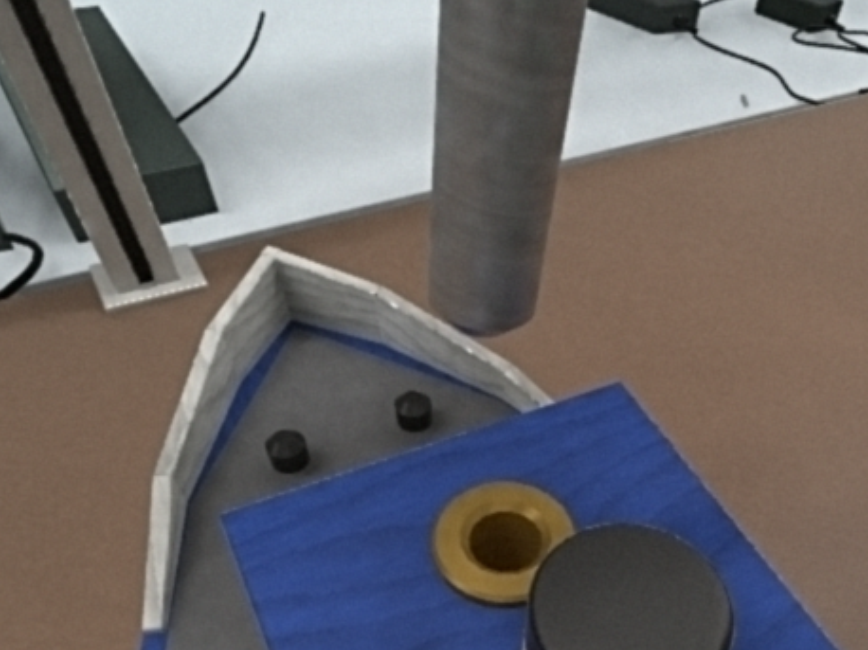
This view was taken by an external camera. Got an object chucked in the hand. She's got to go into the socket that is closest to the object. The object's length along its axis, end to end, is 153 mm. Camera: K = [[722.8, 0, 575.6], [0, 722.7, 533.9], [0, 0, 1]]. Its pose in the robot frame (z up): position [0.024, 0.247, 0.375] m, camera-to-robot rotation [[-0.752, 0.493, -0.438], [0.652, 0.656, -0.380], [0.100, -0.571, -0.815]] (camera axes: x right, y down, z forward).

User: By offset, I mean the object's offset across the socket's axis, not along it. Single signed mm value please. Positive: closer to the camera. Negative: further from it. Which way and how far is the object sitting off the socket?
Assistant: 3
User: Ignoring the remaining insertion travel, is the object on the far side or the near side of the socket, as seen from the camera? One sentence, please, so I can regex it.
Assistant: It is on the near side.
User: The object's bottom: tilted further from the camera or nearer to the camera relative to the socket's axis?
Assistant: Nearer
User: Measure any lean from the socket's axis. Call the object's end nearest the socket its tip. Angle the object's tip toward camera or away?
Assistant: away
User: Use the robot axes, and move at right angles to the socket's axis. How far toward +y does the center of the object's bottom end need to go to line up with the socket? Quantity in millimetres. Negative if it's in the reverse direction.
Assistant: -1
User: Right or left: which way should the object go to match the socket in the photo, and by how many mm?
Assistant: Right, 3 mm
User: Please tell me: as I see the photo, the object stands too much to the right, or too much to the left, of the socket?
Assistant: Too much to the left
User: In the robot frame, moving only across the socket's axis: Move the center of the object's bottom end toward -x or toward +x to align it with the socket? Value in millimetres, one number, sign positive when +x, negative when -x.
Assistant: -4
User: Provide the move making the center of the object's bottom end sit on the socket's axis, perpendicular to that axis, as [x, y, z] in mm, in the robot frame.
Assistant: [-4.0, -0.9, 0.0]
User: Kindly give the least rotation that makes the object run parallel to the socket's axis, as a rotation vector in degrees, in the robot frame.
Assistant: [-2, 8, 0]
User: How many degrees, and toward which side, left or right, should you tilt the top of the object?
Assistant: 6 degrees, left
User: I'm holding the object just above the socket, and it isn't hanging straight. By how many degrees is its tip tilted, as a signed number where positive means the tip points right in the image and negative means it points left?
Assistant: -6°
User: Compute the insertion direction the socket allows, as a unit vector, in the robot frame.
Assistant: [0.00, 0.00, -1.00]
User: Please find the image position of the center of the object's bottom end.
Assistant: (479, 320)
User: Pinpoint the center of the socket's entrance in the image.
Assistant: (505, 535)
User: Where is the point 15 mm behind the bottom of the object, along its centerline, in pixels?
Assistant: (502, 105)
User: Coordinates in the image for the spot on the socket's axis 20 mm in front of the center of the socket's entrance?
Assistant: (510, 413)
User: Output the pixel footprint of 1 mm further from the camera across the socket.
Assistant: 7.1
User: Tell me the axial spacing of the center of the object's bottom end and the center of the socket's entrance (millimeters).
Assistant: 33 mm
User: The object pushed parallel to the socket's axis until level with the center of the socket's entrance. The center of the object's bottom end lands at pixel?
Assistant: (482, 558)
